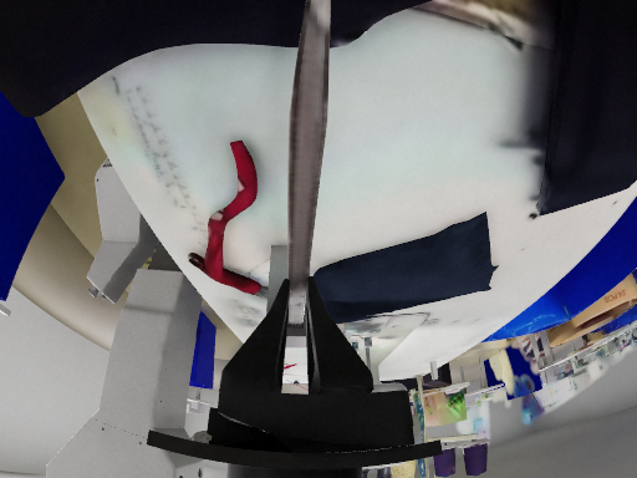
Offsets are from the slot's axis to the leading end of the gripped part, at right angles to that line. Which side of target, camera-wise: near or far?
Far.

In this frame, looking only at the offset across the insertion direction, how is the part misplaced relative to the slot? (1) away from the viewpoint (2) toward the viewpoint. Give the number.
1

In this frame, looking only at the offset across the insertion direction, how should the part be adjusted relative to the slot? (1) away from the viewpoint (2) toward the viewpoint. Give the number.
2
